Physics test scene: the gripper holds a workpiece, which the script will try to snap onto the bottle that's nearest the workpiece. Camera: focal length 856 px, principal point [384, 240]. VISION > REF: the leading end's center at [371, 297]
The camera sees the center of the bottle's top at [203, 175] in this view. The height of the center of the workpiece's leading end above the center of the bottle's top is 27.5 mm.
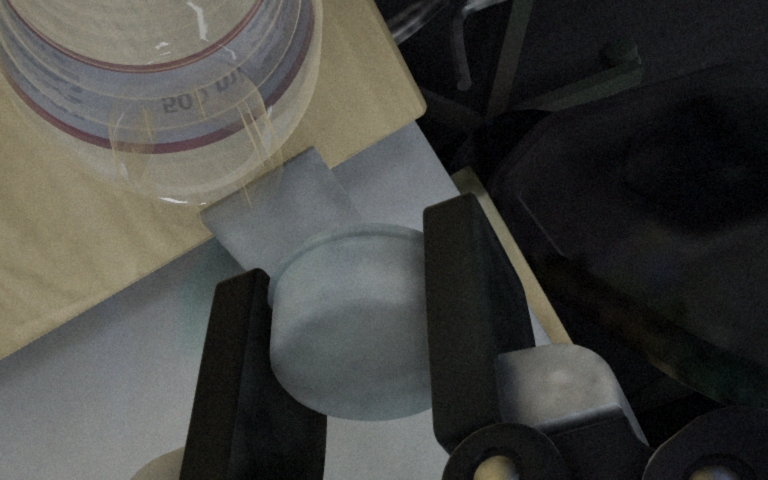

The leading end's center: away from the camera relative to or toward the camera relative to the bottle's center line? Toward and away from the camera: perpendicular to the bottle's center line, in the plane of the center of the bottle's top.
away
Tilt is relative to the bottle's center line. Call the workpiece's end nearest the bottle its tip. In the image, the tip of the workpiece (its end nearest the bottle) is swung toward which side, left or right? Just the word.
right
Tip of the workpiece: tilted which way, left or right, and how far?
18° to the right
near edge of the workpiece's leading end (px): [351, 222]
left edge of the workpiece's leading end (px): [271, 310]
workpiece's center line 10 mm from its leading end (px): [371, 353]
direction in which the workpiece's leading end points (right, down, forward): [-0.01, -0.69, 0.72]
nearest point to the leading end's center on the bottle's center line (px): [238, 299]
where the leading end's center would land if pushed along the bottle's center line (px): [320, 181]
